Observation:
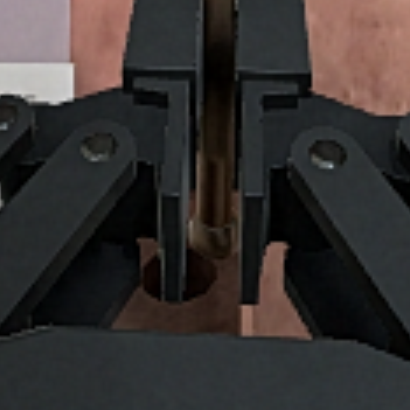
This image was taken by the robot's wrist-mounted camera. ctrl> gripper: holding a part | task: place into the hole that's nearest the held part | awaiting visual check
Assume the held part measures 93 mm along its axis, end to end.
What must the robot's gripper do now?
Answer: Swing the part's back end 2° to the left and 19° further from the camera, pivoting on its leading end. Move the part 5.9 mm to the left. Then push it straight in.
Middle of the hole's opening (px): [178, 273]
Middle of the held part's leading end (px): [216, 237]
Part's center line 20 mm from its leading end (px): [217, 137]
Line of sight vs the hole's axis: 53°
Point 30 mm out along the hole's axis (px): [163, 79]
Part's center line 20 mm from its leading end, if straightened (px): [207, 107]
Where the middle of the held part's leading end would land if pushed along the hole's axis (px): [218, 273]
